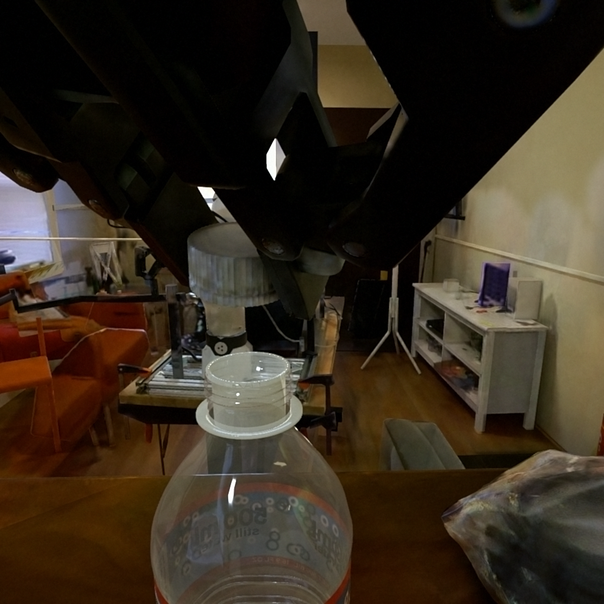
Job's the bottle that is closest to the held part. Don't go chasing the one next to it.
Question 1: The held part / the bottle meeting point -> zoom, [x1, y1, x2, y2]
[90, 210, 350, 470]
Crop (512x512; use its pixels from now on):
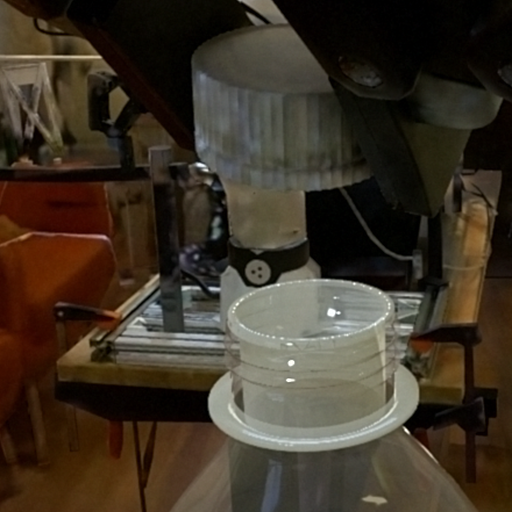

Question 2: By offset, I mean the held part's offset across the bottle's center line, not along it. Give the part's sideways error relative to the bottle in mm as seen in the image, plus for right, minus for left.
-1 mm

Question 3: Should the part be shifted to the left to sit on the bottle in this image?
No

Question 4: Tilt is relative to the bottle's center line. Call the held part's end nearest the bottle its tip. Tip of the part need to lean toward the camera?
Yes

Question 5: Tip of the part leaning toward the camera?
No

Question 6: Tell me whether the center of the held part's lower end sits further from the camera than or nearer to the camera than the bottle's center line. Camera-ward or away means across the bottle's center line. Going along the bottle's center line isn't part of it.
Further

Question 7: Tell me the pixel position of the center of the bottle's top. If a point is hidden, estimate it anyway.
(312,307)

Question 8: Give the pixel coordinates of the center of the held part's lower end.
(299,144)

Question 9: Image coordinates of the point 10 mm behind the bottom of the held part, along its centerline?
(297,83)

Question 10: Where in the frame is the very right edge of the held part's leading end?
(398,143)

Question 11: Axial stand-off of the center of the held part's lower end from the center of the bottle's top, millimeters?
24 mm

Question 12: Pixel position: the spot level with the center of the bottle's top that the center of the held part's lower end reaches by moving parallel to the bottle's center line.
(303,290)

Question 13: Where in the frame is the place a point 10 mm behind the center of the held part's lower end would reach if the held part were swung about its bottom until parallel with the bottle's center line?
(297,79)
